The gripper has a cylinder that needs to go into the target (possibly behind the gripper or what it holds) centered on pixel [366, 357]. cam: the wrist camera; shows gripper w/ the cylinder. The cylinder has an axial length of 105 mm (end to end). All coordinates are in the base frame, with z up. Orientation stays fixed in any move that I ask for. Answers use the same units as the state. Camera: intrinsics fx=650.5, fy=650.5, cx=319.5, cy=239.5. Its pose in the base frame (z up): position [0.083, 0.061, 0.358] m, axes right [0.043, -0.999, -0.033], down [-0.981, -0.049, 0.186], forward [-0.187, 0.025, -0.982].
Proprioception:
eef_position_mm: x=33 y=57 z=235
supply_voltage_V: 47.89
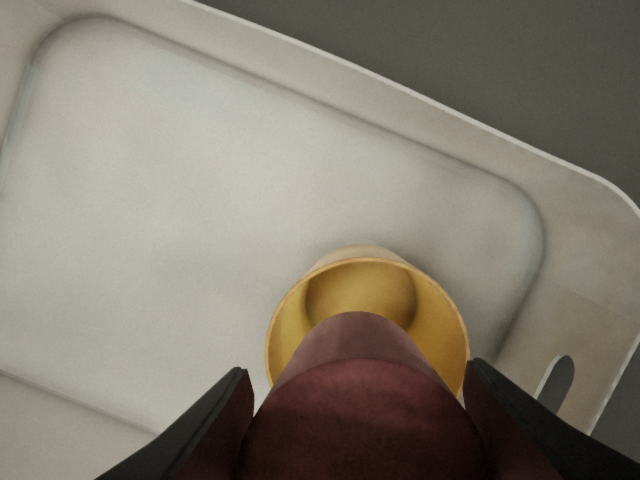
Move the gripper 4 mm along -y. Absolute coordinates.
x=33 y=53 z=235
